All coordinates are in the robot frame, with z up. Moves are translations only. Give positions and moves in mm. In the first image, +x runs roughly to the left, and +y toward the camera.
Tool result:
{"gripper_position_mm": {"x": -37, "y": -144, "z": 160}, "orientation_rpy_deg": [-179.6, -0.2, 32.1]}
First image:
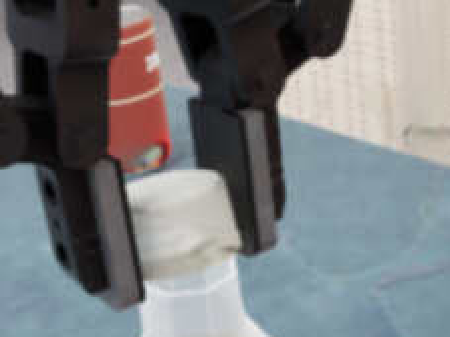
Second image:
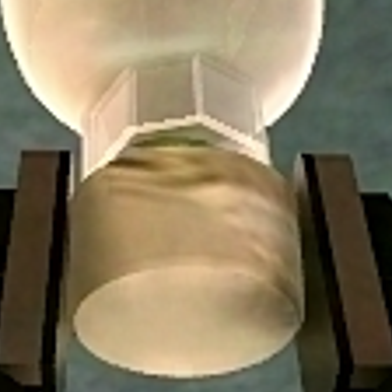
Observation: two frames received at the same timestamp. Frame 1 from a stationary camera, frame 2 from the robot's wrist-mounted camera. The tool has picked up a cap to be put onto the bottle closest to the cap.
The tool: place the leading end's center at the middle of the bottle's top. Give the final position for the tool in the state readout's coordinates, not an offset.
{"x": -39, "y": -142, "z": 157}
